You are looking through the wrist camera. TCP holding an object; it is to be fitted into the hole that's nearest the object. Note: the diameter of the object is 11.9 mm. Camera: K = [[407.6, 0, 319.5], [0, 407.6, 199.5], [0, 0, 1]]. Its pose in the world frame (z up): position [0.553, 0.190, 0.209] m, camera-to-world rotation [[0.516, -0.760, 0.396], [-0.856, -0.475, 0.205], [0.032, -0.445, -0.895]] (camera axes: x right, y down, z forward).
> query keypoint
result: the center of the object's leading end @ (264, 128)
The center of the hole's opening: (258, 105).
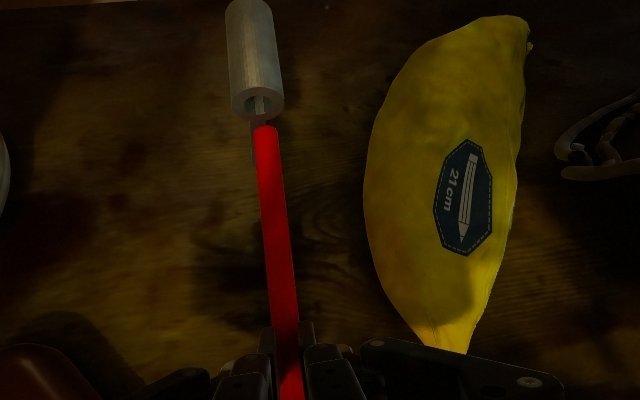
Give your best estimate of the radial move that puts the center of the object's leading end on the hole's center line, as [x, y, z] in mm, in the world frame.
[-0.9, 1.1, 13.2]
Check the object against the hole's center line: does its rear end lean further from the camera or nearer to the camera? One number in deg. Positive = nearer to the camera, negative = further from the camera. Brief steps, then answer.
Leading end at (264, 128)
50 mm back along its center line: (275, 226)
If it were straight, that would be at (274, 220)
The difference has a component of 8.0 px further from the camera
At about 0.88 px/mm, that's 8.0 / 0.88 = 9.1 mm
Its rear end leans asin(9.1 / 50) = 10° that way, so its leading end points nearer to the camera
=> -10
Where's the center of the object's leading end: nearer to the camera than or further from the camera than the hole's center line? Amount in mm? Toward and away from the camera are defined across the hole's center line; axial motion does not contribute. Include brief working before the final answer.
Leading end at (264, 128), hole at (258, 105)
Gap along the axis ≈ 4.0 mm
Pushed straight in, it lands at (263, 122)
Its miss has a component of 17.3 px further from the camera
Scale that way ≈ 1.32 px/mm
Offset = 17.3 / 1.32 = 13.1 mm
=> 13.1 mm further
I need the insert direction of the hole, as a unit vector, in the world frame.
[0.77, 0.64, 0.00]
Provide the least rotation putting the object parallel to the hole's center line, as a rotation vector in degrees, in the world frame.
[-7, 8, 0]
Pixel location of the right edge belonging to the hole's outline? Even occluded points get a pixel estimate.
(273, 104)
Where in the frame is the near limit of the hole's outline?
(257, 95)
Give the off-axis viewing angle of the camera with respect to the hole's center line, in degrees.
50
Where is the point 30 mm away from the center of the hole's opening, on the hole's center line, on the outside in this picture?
(264, 158)
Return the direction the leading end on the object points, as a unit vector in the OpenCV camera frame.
[-0.13, -0.95, 0.27]
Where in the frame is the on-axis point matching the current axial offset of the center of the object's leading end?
(259, 111)
